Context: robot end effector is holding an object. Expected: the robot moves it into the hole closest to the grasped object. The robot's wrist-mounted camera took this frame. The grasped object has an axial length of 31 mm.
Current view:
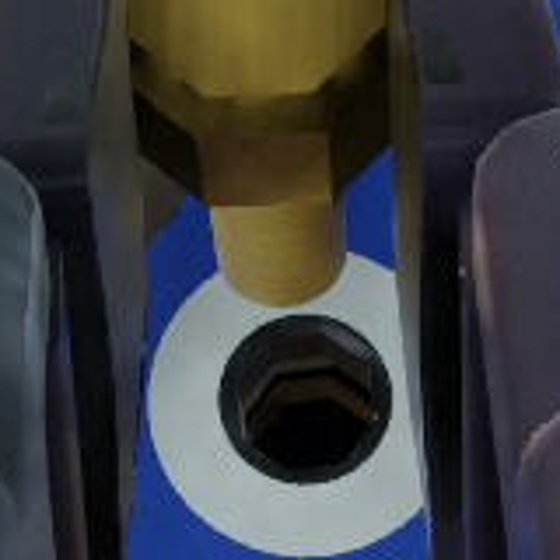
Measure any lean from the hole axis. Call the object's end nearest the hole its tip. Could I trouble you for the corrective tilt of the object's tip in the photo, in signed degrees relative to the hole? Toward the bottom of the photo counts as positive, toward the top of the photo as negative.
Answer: -12°

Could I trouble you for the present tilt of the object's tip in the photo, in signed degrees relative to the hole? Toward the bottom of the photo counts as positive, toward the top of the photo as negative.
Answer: +12°

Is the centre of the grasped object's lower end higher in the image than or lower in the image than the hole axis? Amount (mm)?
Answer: 5 mm higher

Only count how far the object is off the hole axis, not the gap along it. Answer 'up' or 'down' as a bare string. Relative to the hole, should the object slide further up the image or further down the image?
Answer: down
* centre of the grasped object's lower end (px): [283, 264]
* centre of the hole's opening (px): [304, 397]
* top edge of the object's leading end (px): [282, 210]
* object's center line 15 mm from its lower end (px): [271, 141]
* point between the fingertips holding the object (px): [257, 1]
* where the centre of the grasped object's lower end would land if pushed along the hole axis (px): [293, 323]
